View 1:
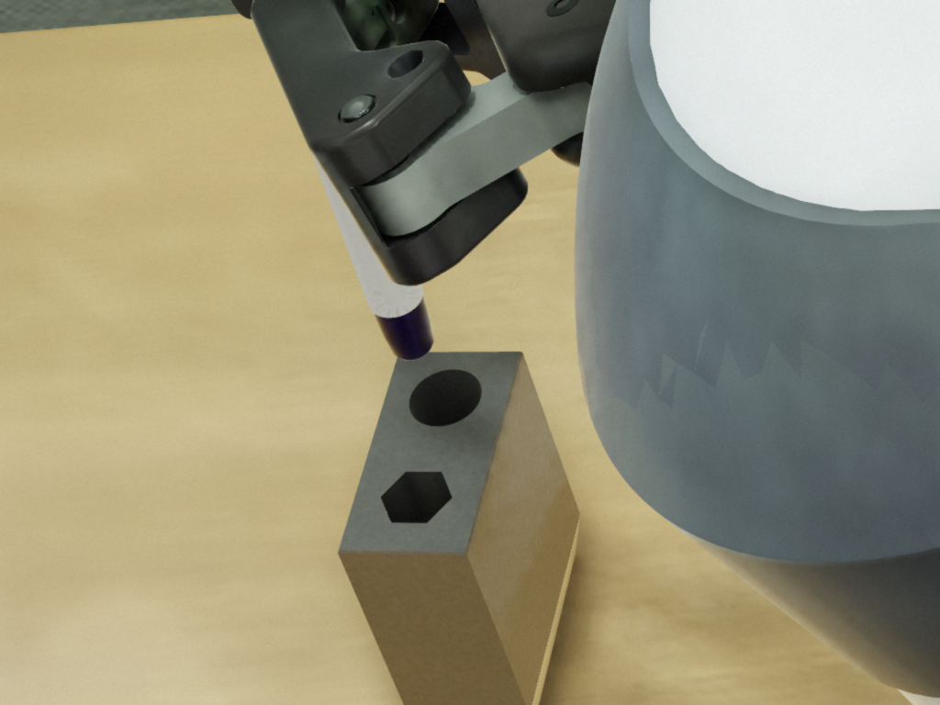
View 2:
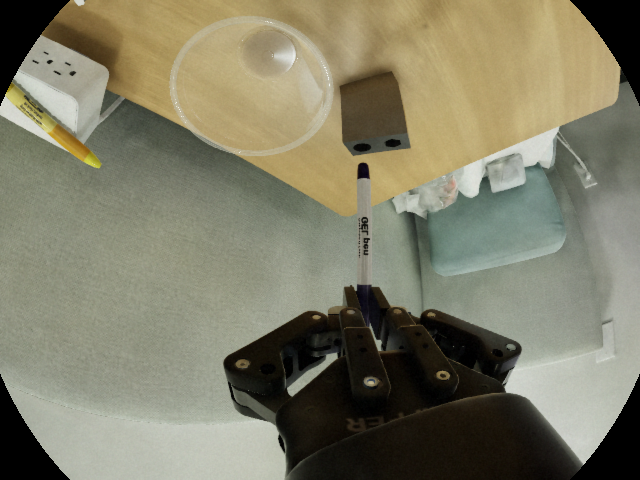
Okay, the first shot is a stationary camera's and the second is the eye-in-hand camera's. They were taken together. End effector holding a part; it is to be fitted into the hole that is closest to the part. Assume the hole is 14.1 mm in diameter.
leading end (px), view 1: [415, 350]
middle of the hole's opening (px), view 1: [445, 397]
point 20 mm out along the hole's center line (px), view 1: [417, 325]
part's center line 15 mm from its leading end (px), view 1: [395, 294]
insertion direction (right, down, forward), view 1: [0.25, 0.67, 0.70]
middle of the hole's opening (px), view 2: [362, 147]
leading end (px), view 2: [362, 163]
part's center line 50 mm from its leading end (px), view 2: [364, 227]
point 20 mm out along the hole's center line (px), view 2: [363, 171]
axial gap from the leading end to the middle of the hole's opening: 12.2 mm
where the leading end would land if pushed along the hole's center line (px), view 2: [362, 149]
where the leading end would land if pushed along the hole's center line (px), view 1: [432, 394]
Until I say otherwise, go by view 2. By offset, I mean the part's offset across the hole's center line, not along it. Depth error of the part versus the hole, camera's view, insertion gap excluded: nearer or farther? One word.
farther
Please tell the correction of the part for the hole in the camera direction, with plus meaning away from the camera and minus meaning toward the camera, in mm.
-3.0 mm
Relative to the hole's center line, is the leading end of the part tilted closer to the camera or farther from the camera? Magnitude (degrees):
0 deg
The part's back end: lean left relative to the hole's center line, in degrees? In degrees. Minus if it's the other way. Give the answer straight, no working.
1
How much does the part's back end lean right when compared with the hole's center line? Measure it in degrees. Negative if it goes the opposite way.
-1
